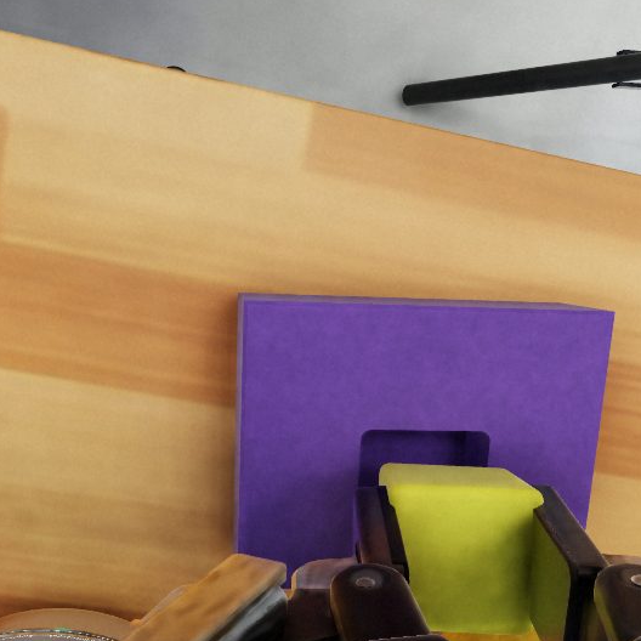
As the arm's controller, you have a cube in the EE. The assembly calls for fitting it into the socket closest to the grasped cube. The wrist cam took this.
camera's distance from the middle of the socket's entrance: 19.0 cm

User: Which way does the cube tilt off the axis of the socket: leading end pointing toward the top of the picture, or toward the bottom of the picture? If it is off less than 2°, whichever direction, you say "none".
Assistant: down

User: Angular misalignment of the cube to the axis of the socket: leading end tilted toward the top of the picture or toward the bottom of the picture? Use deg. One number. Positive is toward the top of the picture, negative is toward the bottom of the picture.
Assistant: -7

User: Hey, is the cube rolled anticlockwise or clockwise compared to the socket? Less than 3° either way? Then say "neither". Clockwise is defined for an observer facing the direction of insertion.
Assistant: neither
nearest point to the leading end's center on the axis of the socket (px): (429, 502)

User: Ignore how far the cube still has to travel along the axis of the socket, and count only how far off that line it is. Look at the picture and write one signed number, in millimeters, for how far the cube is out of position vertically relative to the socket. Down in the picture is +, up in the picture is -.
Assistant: +6 mm
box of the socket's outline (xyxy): [353, 429, 491, 555]
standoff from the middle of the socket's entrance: 7 mm
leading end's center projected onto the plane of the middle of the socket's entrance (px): (431, 517)

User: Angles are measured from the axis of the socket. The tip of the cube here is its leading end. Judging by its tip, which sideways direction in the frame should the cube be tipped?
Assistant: Left

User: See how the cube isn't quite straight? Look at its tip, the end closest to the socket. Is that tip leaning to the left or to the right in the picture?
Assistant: Right
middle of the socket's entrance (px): (421, 493)
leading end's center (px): (439, 527)
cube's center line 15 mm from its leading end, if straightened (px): (460, 551)
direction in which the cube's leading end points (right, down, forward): [0.03, -0.14, 0.99]
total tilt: 10°
